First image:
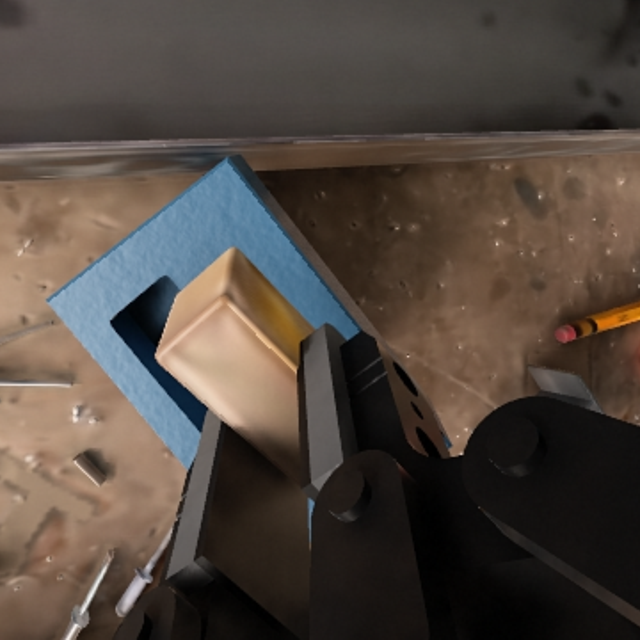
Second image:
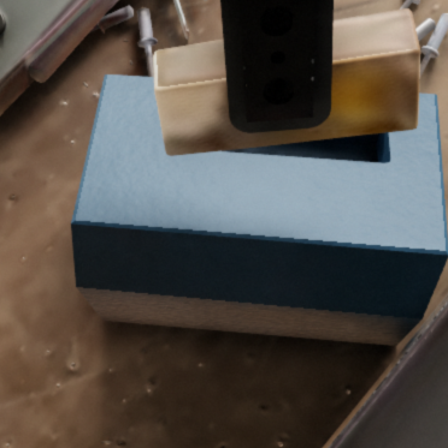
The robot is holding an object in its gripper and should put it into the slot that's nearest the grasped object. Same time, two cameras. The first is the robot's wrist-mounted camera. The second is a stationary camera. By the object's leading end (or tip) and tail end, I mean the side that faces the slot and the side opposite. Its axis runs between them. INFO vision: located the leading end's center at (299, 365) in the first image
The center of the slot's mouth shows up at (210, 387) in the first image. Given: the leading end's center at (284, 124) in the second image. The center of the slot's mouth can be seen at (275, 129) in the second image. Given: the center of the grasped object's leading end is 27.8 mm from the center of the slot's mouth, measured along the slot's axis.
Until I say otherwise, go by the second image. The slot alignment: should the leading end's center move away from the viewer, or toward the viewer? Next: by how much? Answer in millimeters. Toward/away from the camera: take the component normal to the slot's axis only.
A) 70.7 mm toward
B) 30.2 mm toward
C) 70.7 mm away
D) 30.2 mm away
D
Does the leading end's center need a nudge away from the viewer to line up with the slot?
Yes
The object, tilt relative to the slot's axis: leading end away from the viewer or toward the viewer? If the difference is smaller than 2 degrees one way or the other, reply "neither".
Toward
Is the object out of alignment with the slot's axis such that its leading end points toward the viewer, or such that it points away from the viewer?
Toward
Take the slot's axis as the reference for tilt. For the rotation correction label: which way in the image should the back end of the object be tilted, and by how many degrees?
Right, 11.7°
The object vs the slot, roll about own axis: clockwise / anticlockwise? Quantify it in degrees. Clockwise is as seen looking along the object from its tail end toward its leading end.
Anticlockwise, 2.5 degrees
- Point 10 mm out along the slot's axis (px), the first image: (203, 405)
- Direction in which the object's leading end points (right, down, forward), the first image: [-0.02, -0.34, 0.94]
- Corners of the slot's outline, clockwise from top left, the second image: (169, 98), (388, 112), (390, 163), (161, 147)
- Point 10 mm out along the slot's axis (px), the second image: (280, 101)
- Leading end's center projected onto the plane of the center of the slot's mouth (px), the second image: (270, 206)
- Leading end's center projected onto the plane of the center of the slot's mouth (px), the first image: (300, 321)
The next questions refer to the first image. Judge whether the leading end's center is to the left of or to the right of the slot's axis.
Right
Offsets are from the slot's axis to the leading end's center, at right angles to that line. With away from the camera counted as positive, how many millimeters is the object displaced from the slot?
-23.4 mm
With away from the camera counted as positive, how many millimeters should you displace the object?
23.4 mm
